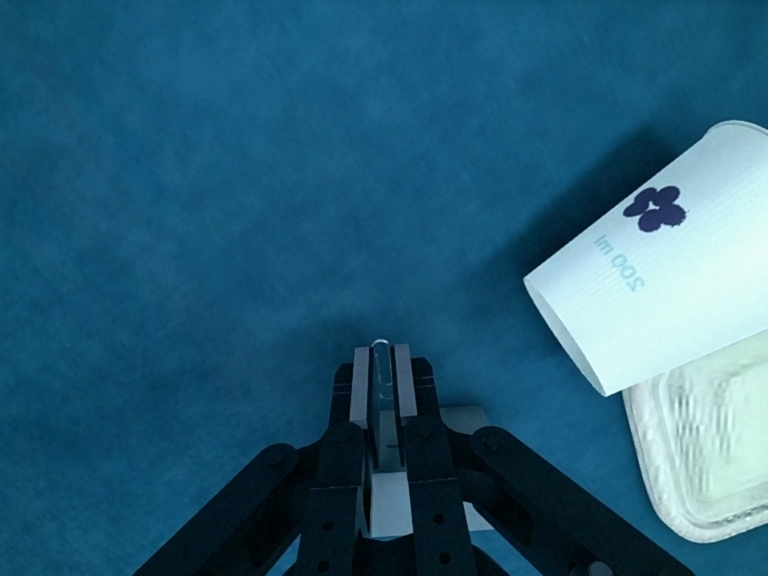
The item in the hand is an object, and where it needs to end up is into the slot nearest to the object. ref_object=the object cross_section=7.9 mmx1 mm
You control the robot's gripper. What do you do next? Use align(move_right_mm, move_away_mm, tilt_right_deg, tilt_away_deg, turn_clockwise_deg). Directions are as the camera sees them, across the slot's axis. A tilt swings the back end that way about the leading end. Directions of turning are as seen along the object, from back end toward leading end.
align(3.4, 0.3, 5, 13, -3)
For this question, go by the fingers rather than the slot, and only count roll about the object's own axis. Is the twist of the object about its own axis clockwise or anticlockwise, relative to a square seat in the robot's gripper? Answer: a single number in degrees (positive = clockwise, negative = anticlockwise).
0
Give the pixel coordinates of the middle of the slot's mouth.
(397, 445)
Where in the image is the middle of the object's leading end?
(388, 398)
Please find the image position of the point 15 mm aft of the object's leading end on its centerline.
(384, 368)
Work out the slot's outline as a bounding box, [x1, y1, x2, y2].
[386, 443, 409, 448]
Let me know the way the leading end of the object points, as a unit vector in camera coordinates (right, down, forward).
[0.10, 0.85, 0.51]
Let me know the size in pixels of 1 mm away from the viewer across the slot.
1.5
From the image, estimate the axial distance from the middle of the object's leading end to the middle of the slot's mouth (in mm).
21.2
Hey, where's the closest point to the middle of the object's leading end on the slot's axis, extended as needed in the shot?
(397, 398)
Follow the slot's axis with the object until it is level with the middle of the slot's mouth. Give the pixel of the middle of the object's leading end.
(389, 446)
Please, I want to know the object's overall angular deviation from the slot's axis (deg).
14
